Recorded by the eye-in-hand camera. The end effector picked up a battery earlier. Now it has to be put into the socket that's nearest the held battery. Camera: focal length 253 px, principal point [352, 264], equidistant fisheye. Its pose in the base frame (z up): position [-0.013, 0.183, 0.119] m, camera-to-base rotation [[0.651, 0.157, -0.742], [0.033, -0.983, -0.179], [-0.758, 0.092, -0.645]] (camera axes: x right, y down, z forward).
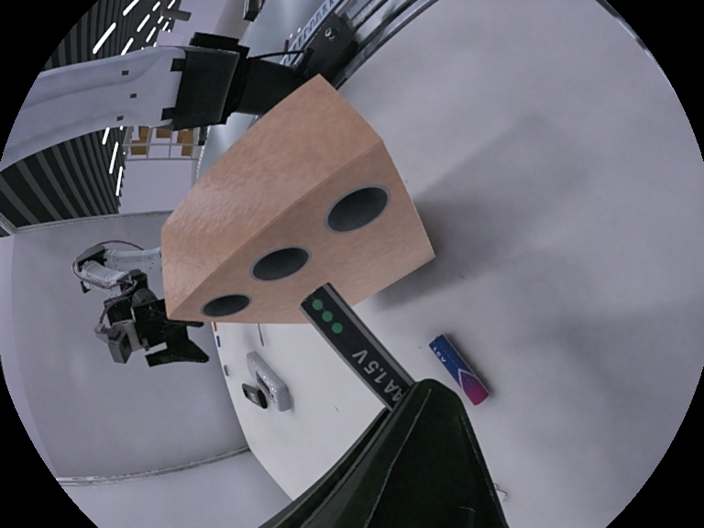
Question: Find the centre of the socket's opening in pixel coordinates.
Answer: [281, 265]
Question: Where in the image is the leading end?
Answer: [312, 293]
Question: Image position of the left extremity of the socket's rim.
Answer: [254, 275]
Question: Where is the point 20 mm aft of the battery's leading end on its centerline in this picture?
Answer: [364, 354]
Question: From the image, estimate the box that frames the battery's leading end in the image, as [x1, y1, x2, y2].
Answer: [297, 280, 328, 306]
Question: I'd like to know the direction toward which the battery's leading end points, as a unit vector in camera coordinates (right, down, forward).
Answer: [-0.65, -0.75, 0.12]
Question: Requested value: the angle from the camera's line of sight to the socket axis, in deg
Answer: 62
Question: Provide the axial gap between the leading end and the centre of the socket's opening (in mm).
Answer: 11.5
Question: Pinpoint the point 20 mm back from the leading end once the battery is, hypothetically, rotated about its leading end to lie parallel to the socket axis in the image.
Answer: [345, 367]
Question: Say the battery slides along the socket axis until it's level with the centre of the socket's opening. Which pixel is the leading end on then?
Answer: [297, 256]
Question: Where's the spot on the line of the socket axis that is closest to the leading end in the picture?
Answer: [294, 302]
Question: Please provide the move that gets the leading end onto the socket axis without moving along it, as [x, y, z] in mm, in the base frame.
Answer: [-2.8, -2.5, 3.8]
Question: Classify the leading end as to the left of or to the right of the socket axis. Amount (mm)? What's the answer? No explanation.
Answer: 5.1 mm right
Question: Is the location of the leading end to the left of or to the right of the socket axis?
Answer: Right
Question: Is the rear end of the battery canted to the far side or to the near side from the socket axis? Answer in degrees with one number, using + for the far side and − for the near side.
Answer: 11
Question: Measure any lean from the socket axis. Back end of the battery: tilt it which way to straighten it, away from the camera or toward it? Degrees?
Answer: Toward the camera, 11°
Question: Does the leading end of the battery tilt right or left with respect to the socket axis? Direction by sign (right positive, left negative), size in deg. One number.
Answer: -17
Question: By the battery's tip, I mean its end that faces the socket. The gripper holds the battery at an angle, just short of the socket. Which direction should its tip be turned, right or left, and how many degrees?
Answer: Right, 17 degrees
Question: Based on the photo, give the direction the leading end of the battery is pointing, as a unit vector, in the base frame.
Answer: [-0.63, 0.70, 0.34]
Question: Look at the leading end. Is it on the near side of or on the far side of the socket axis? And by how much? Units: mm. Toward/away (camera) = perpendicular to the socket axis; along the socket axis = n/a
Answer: 1.4 mm to the near side
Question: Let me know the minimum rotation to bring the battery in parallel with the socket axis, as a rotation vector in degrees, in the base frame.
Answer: [-15, -14, 0]
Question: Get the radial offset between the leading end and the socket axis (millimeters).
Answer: 5.3
